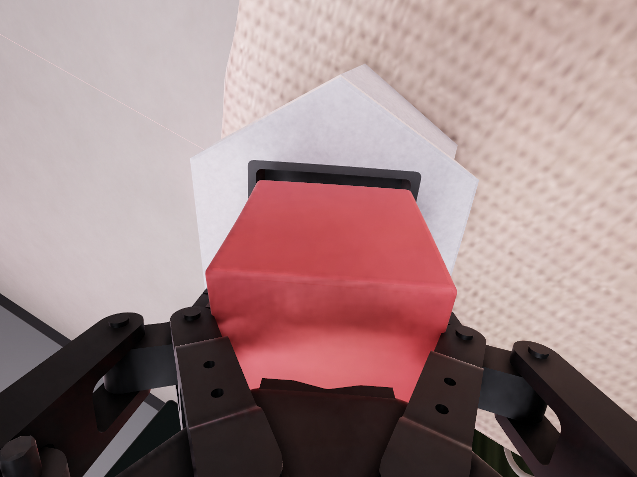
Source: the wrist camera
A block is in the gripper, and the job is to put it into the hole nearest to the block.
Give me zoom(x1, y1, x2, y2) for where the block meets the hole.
zoom(140, 100, 450, 410)
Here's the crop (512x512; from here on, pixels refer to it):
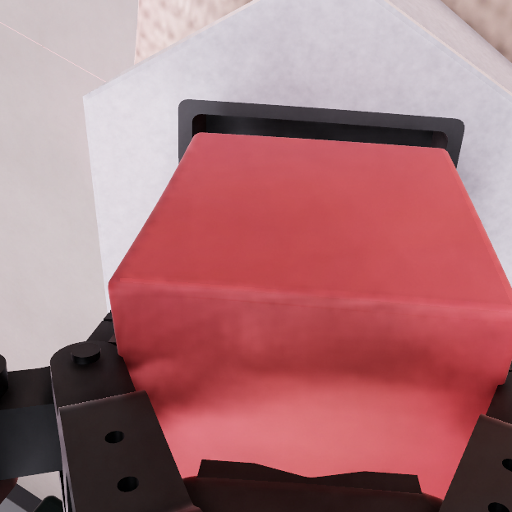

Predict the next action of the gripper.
Tilt the block's rear end 3 deg toward the viewer, pivoting on its leading end. Shift the block 1.8 mm away from the viewer. Then slide it straight in.

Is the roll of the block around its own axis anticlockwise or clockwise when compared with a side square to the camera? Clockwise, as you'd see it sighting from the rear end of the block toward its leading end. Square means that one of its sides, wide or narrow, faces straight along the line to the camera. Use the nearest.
Clockwise

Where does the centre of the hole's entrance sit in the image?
(309, 236)

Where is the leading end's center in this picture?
(310, 246)

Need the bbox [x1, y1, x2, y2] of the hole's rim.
[189, 112, 449, 340]

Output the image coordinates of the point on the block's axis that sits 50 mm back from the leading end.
(306, 362)

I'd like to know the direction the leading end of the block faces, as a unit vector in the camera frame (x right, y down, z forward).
[0.05, -0.51, 0.86]

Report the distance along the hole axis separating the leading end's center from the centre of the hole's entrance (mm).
9.5 mm

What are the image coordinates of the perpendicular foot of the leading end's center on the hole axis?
(308, 251)

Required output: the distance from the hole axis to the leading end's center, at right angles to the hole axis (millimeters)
1.9 mm
